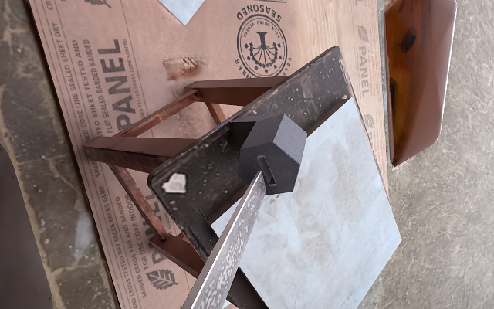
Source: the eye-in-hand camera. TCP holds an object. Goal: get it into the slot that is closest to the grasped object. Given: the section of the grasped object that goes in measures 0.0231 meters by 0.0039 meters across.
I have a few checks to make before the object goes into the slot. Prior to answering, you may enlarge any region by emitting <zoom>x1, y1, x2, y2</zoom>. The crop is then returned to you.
<zoom>170, 130, 310, 270</zoom>
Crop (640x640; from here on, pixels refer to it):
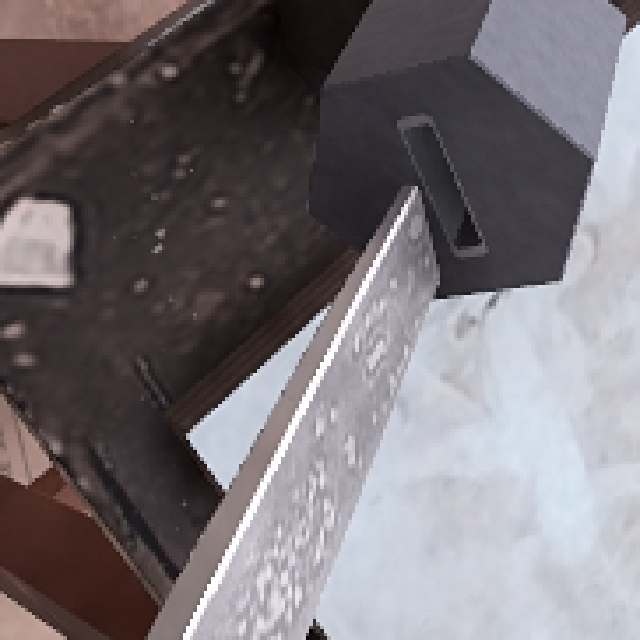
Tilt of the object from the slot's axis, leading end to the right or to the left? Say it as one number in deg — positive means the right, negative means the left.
3
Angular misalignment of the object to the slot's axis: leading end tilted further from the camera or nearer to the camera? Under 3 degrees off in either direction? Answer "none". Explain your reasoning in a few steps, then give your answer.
If it were straight, the object would be seen about 40° from end-on
It's seen about 44° from end-on
Its rear end leans 44 - 40 = 4° further from the camera, so its leading end points nearer to the camera
Answer: nearer
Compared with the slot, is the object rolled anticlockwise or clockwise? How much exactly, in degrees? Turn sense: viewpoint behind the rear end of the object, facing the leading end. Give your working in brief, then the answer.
Across its leading end, its midline runs from [412, 233] to [430, 234]
Matched to the slot, that would run from [412, 234] to [429, 232]
So it's rolled about 11° clockwise
Answer: 11 degrees clockwise
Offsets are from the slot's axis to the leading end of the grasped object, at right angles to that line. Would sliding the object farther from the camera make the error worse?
Yes
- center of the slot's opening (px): [443, 188]
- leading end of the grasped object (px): [421, 233]
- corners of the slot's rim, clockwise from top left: [401, 129], [431, 123], [483, 245], [454, 249]
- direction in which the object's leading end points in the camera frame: [0.33, -0.56, 0.76]
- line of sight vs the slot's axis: 38 degrees
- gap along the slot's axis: 5.2 mm
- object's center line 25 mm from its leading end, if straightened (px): [381, 336]
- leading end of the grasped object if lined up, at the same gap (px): [436, 206]
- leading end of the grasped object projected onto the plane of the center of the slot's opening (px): [428, 215]
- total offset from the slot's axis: 6.4 mm
